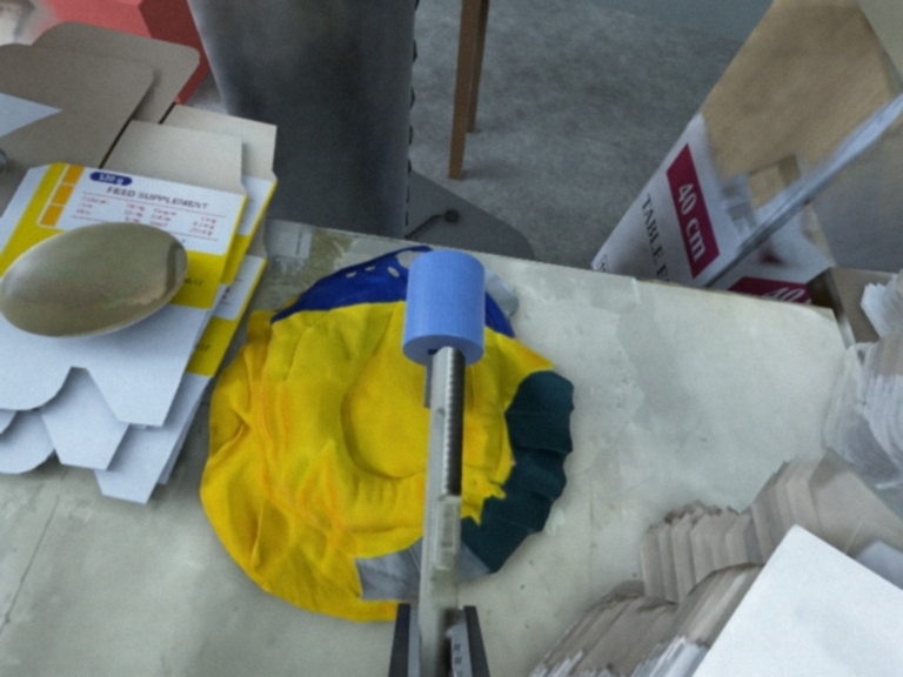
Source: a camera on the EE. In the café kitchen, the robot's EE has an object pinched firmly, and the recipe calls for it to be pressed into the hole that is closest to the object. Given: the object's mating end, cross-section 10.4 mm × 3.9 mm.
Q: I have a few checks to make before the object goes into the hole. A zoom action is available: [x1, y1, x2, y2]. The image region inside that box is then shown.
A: [370, 310, 520, 460]
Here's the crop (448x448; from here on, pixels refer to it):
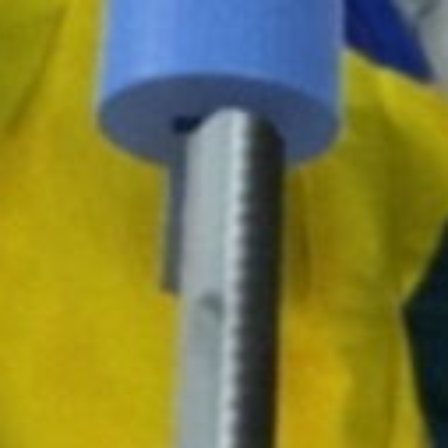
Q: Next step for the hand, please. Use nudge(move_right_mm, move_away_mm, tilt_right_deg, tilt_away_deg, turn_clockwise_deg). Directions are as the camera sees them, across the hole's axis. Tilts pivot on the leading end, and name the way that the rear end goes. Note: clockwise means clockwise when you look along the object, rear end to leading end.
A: nudge(-2.3, 7.9, 0, -3, -15)
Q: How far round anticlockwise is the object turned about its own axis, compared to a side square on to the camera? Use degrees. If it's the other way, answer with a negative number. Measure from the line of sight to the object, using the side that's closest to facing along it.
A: -20
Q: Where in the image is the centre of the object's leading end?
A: [238, 118]
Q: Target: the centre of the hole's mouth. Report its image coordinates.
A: [218, 127]
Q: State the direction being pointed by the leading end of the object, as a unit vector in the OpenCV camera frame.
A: [0.04, -0.92, 0.40]
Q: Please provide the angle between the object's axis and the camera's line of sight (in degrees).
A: 68°
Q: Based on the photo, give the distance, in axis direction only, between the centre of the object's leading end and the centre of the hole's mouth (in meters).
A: 0.0022 m
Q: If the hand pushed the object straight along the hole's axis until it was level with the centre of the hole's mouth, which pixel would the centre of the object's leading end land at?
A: [238, 100]
